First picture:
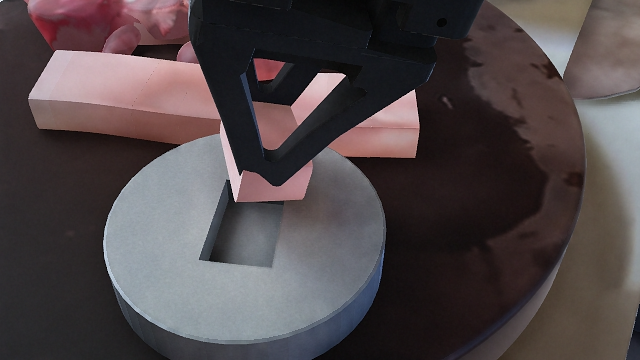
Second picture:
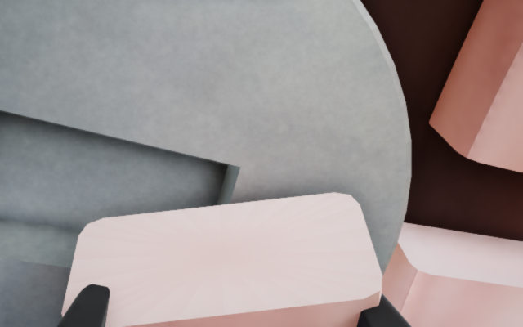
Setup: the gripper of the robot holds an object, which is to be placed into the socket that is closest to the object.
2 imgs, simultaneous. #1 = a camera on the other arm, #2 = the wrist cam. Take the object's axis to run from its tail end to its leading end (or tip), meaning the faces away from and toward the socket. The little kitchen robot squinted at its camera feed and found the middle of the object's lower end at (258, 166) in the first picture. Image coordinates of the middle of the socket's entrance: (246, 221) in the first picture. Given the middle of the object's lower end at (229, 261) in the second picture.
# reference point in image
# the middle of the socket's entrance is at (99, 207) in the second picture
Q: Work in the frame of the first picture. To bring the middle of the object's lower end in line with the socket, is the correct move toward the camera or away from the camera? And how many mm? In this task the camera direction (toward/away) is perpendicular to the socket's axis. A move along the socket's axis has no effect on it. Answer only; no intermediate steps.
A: 20.2 mm toward
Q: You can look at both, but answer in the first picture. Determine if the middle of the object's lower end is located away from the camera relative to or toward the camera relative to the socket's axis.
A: away
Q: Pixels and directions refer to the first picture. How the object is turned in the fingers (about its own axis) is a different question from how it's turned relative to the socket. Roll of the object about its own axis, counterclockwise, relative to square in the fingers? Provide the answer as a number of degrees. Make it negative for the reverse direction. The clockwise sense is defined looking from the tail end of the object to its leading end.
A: 9
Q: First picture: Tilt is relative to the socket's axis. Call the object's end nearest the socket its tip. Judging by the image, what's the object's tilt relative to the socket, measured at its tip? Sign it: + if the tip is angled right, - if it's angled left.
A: -13°
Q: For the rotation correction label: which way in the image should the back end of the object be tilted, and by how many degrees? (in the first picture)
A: Left, 13°
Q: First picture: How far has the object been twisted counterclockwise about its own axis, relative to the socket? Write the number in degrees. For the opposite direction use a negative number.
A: 23
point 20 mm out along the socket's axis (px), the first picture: (242, 182)
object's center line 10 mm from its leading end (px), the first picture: (262, 146)
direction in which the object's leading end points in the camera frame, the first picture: [-0.24, 0.70, 0.68]
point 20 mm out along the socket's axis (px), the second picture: (77, 284)
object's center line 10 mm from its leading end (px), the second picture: (232, 314)
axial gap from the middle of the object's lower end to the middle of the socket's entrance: 7.6 mm
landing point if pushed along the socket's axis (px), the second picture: (227, 235)
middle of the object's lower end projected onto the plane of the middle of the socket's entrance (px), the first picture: (259, 180)
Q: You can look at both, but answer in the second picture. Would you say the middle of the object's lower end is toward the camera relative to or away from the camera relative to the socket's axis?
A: away
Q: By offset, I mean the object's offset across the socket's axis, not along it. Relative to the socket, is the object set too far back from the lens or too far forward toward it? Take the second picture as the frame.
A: Too far back from the lens, 3.7 mm.
